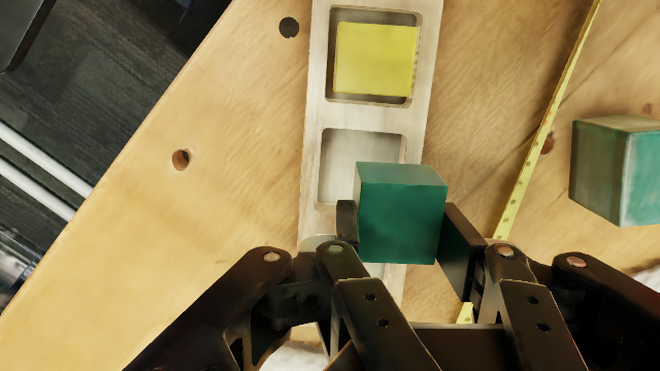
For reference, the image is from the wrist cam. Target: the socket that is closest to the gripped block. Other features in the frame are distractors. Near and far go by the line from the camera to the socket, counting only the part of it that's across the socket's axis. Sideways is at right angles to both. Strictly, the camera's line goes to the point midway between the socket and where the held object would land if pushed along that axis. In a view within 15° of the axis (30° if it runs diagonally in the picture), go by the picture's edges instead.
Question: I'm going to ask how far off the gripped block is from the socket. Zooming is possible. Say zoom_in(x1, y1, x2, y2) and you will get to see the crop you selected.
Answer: zoom_in(250, 80, 500, 330)
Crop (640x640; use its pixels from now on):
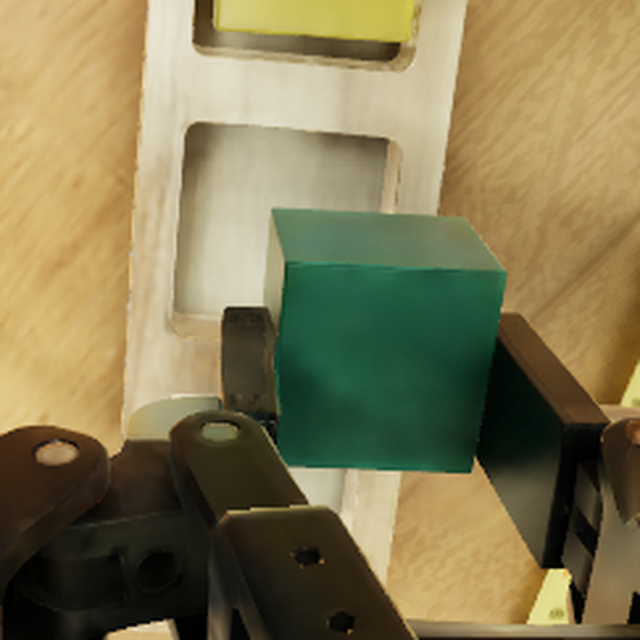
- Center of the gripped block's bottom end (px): (357, 306)
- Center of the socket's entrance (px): (283, 239)
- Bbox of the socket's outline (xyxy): [168, 119, 404, 352]
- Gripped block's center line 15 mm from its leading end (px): (372, 347)
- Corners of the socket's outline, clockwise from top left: (185, 119), (404, 138), (375, 352), (168, 336)
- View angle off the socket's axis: 15°
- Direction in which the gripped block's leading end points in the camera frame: [-0.03, -0.38, 0.92]
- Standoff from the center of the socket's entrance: 0.0143 m
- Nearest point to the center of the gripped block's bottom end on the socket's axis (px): (289, 261)
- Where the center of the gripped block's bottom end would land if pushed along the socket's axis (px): (346, 281)
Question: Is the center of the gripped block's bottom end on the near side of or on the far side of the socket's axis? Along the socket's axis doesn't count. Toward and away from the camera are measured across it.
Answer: Far side
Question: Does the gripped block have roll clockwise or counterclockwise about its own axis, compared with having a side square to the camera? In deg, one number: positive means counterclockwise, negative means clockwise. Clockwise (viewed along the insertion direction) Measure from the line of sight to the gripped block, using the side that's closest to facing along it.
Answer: -26
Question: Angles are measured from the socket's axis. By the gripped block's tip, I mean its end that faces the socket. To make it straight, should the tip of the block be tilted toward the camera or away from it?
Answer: The tip should be tilted 7° away from the camera.
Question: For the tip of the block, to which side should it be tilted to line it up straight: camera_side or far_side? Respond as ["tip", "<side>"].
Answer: ["tip", "far_side"]
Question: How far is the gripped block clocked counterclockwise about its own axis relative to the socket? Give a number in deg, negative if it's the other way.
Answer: 1
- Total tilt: 7°
